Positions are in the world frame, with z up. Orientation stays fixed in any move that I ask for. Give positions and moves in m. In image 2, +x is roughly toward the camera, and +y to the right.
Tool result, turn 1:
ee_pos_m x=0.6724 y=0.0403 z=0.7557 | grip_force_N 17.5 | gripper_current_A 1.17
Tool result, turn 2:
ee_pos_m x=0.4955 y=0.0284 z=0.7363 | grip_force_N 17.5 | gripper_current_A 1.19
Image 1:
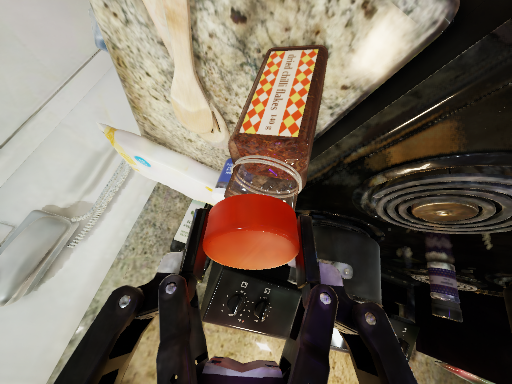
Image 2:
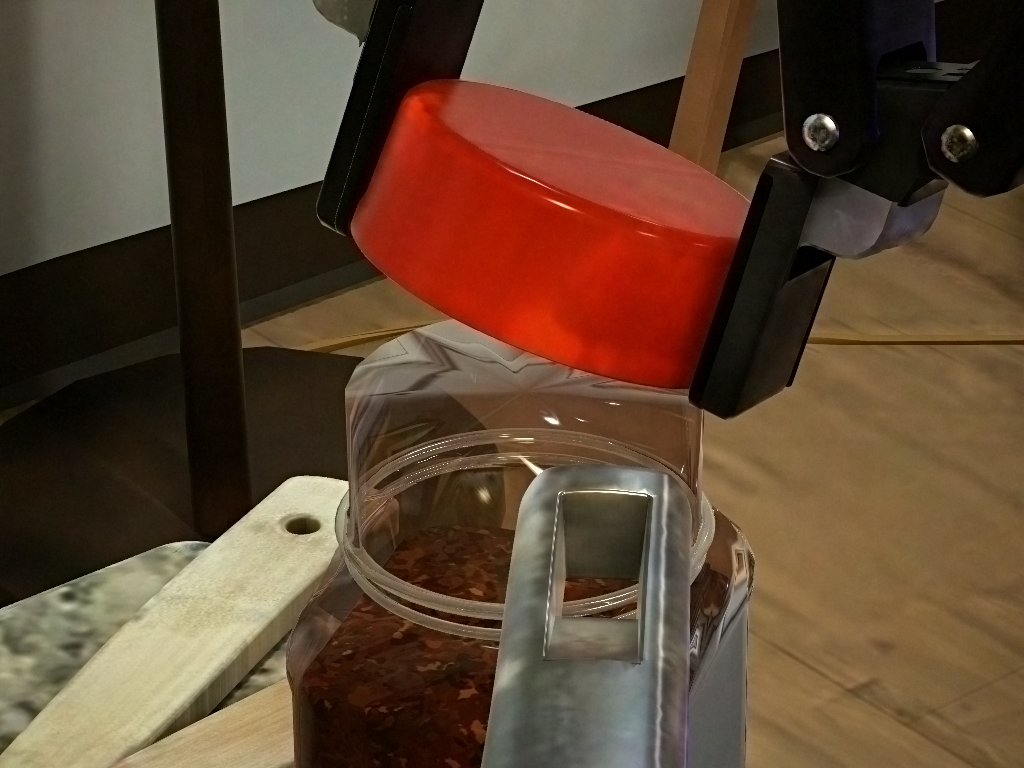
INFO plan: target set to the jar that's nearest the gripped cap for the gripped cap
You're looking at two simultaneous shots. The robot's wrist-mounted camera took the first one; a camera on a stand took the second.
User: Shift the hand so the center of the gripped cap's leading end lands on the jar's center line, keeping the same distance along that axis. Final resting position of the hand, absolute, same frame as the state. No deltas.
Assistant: x=0.4997 y=0.0263 z=0.7363
